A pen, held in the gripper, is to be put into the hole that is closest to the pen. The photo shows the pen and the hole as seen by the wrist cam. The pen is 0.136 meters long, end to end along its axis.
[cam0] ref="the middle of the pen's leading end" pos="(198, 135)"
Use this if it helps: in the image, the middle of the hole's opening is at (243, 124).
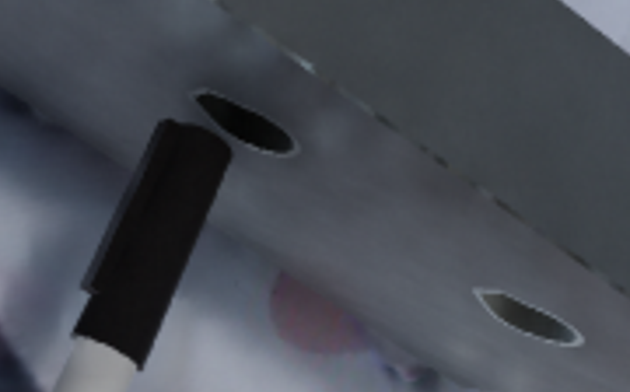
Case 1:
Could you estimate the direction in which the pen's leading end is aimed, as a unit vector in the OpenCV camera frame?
[0.41, -0.77, 0.49]
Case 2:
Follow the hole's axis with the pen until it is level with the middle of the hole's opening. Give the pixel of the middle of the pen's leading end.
(214, 103)
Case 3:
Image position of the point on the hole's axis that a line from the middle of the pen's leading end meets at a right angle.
(228, 155)
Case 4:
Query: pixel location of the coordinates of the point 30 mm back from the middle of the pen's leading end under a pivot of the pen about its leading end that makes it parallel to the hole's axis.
(104, 320)
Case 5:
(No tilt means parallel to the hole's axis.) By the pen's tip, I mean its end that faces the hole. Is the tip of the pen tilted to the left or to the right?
The tip is tilted to the left.
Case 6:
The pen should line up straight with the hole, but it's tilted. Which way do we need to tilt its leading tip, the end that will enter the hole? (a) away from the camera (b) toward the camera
b
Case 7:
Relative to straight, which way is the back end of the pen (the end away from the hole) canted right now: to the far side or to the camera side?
Camera side
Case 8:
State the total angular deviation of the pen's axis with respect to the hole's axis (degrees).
4.5°
